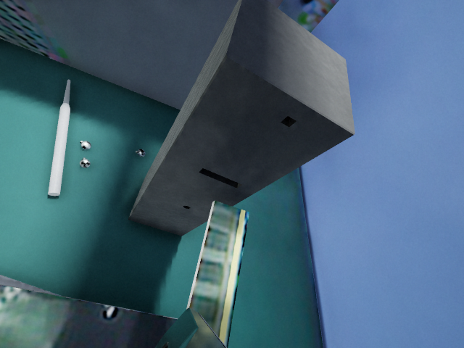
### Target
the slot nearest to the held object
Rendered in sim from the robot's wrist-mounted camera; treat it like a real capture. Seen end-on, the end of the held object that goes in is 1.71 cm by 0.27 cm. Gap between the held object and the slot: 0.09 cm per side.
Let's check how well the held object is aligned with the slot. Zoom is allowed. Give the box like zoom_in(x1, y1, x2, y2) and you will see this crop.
zoom_in(110, 108, 350, 348)
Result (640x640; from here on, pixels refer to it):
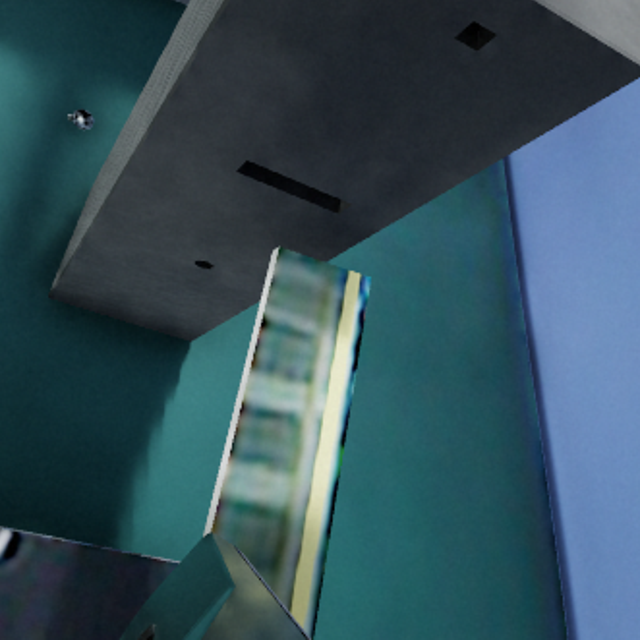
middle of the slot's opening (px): (295, 188)
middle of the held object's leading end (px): (323, 263)
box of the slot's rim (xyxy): [235, 160, 352, 214]
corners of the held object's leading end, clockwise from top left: (273, 249), (279, 245), (371, 277), (363, 281)
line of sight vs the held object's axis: 70°
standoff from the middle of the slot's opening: 8 mm
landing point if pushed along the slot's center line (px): (330, 219)

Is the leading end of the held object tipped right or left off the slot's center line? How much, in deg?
right, 1°

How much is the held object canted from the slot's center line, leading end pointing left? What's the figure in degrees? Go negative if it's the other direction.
-1

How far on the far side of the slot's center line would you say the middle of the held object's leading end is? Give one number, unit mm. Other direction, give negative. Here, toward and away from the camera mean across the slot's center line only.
8

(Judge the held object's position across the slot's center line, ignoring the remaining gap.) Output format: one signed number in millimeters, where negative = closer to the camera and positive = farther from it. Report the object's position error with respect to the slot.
8

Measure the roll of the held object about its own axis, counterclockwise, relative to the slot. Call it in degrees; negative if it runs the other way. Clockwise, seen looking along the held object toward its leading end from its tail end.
2
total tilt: 3°
